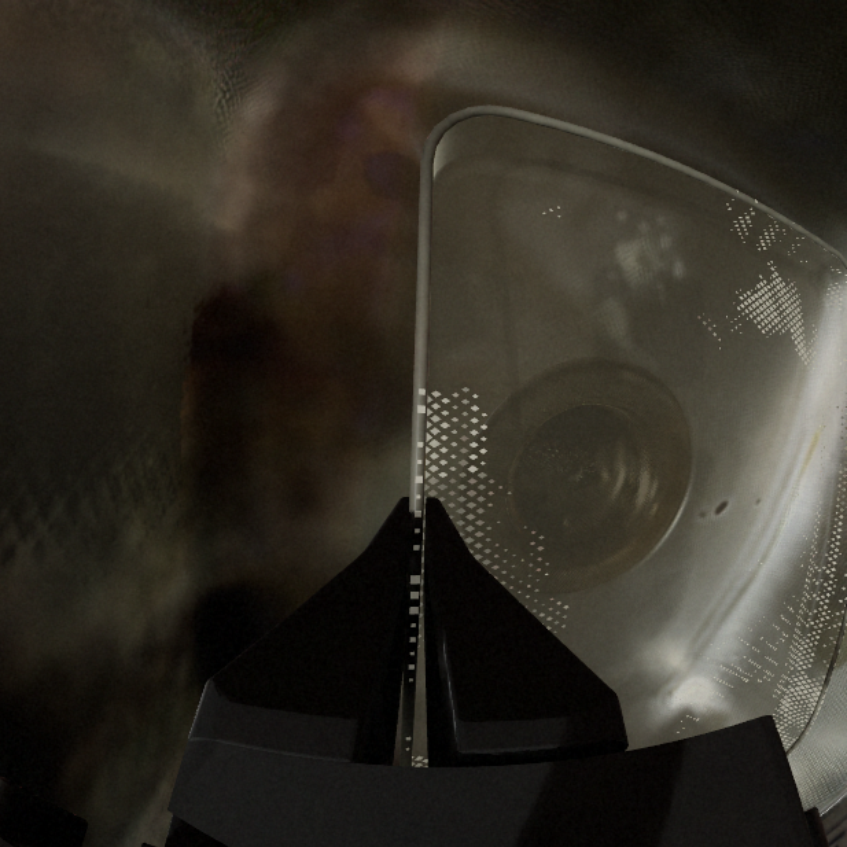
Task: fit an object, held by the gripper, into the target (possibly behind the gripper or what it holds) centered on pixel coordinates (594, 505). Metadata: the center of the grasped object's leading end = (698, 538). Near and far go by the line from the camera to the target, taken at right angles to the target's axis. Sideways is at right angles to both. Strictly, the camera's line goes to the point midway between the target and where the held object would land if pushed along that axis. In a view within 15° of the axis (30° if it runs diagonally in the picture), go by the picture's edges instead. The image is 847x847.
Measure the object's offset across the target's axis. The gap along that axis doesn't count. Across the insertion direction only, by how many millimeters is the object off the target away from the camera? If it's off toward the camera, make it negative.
+11 mm
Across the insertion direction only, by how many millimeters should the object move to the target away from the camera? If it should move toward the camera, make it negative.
-11 mm
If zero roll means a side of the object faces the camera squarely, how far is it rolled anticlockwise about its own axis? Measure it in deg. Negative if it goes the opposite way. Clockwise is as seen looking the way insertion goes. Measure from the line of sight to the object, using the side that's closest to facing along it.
15
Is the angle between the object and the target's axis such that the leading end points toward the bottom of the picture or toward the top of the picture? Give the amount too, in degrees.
18° down
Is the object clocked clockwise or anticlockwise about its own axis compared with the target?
anticlockwise
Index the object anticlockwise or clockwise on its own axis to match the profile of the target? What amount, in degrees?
6° clockwise
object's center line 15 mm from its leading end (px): (726, 546)
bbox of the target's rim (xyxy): [242, 58, 837, 734]
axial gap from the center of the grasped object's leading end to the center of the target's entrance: 50 mm
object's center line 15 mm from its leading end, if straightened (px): (720, 559)
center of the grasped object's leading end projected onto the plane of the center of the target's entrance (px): (638, 483)
